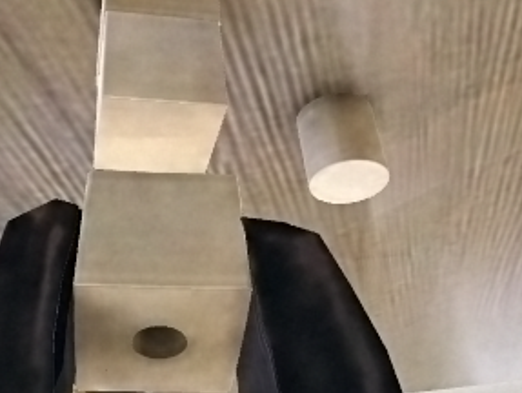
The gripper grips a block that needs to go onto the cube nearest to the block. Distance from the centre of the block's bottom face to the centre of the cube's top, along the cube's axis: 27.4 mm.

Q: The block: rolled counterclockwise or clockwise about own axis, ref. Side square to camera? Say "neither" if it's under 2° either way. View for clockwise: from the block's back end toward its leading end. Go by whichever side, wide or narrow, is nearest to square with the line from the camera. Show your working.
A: Across its leading end, its midline runs from (86, 221) to (228, 225)
Square to the camera, that would run from (87, 224) to (228, 222)
So it's rolled about 4° clockwise
=> clockwise
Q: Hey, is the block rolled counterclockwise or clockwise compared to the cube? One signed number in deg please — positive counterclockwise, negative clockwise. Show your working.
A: Across its leading end, its midline runs from (86, 221) to (228, 225)
Matched to the cube, that would run from (87, 217) to (227, 228)
So it's rolled about 4° counterclockwise
=> 4
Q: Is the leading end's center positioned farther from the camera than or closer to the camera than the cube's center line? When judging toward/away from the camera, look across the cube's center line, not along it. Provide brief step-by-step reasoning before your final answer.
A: Leading end at (158, 223), cube at (157, 140)
Gap along the axis ≈ 27.4 mm
Pushed straight on, it lands at (157, 116)
Its miss has a component of 23.8 px closer to the camera
Scale that way ≈ 2.45 px/mm
Offset = 23.8 / 2.45 = 9.7 mm
=> closer
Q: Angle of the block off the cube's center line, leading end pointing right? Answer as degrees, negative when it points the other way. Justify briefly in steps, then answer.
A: Leading end at (158, 223)
20 mm back along its center line: (158, 306)
If it were straight, that would be at (159, 321)
The difference has a component of 1.4 px left
At about 5.45 px/mm, that's 1.4 / 5.45 = 0.3 mm
Its back end leans asin(0.3 / 20) = 1° that way, so its leading end points right
=> 1
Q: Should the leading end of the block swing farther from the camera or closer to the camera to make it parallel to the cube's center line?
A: closer
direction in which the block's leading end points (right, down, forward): [-0.05, -0.56, 0.83]
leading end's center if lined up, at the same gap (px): (158, 244)
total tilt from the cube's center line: 15°
